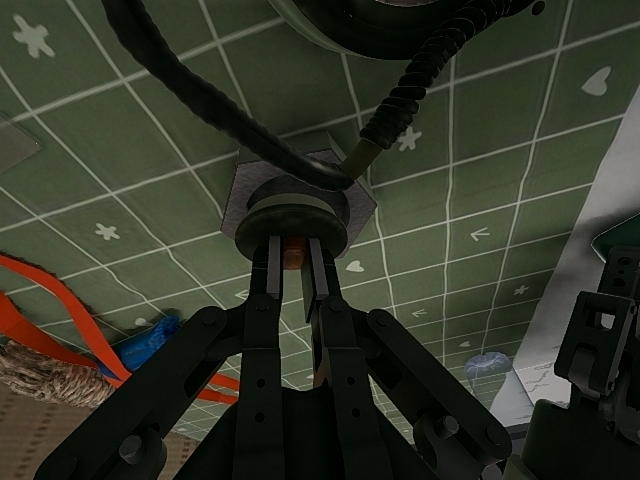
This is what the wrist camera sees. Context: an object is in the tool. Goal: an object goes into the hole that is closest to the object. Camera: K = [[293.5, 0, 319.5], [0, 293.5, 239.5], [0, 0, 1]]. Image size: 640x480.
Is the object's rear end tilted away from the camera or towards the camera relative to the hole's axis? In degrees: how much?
13° away
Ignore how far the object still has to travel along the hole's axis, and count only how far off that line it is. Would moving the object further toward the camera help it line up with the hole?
No
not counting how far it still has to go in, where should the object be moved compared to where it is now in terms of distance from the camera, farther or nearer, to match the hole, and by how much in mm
farther, 3.0 mm
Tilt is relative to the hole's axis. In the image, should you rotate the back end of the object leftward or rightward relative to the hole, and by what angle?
Rightward, 2°
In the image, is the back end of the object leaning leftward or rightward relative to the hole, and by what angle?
Leftward, 2°
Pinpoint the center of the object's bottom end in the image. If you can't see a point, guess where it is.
(292, 222)
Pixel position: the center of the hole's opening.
(298, 218)
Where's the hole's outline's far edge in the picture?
(300, 254)
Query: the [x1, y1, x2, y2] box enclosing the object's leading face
[246, 192, 336, 246]
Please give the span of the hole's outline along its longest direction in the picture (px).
106
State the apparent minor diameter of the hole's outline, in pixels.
81
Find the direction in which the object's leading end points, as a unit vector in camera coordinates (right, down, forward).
[-0.06, -0.84, 0.55]
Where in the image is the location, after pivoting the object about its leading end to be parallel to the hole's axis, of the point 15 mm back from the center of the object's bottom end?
(293, 241)
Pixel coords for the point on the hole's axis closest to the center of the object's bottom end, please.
(299, 226)
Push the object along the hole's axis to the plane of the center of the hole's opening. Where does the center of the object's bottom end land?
(291, 215)
